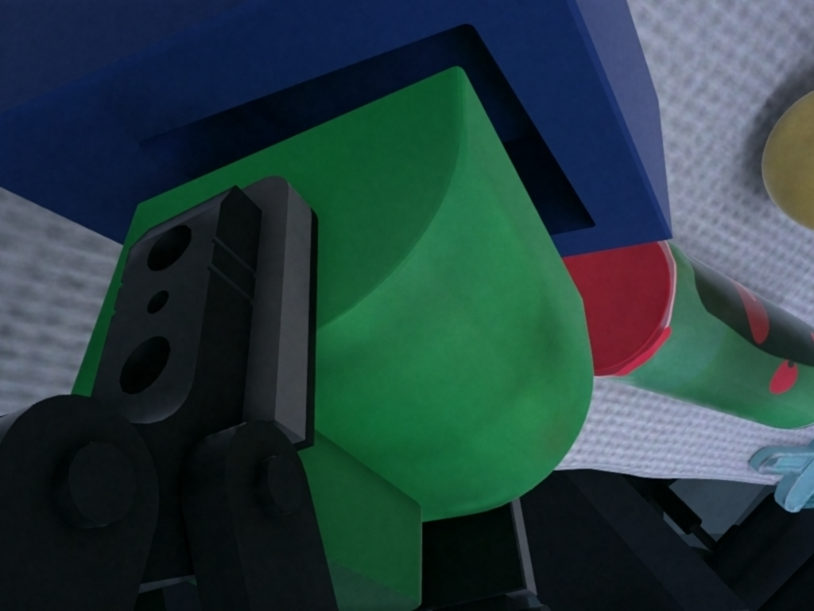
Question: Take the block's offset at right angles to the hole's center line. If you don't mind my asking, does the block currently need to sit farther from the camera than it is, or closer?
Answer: closer

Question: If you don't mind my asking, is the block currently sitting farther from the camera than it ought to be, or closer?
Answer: farther

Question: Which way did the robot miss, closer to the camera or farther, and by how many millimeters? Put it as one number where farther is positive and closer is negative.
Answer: +3.6 mm

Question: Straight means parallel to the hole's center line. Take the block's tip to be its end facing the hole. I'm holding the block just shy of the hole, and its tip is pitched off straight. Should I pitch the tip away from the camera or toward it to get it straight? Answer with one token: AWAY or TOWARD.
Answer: TOWARD

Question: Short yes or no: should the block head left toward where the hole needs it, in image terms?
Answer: No
